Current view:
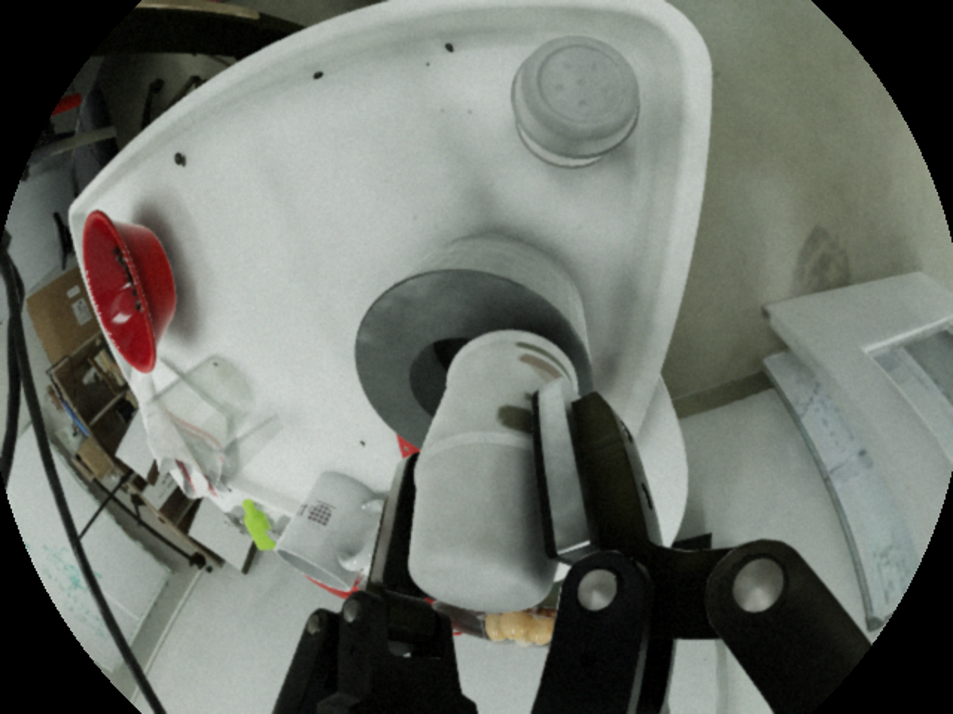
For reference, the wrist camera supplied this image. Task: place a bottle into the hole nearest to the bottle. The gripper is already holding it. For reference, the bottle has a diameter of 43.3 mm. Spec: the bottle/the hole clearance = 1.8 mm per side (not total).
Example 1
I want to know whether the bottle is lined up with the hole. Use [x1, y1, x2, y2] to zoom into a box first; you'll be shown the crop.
[290, 240, 760, 710]
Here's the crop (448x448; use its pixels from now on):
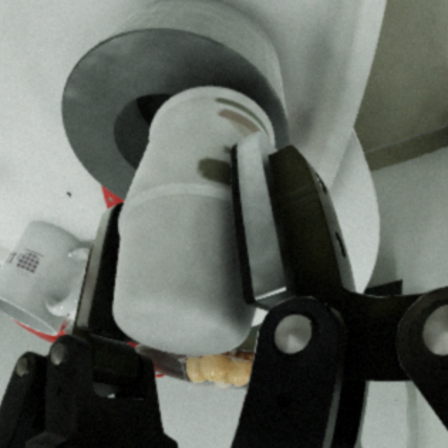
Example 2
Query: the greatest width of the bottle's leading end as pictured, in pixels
124
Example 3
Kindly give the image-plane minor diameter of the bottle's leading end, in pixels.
103
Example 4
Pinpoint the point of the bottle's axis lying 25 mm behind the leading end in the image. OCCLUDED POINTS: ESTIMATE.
(204, 190)
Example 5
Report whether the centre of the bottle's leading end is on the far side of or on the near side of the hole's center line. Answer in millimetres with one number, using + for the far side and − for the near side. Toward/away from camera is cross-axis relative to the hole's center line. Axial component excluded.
-17
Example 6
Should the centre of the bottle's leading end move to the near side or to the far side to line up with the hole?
Far side
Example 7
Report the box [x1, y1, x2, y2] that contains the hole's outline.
[113, 93, 224, 184]
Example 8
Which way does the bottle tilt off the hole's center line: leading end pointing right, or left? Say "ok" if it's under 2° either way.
ok
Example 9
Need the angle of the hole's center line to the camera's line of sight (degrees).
41
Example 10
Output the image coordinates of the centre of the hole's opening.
(167, 143)
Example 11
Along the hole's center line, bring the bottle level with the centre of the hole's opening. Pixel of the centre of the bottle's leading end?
(215, 122)
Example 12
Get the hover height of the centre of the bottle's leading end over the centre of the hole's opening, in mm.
12
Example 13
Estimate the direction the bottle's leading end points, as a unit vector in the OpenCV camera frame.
[0.17, -0.47, 0.86]
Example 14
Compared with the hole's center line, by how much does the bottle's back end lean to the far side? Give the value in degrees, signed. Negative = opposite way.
-5
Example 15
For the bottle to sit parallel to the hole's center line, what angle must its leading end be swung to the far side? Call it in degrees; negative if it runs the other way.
-5
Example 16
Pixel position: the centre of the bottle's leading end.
(211, 142)
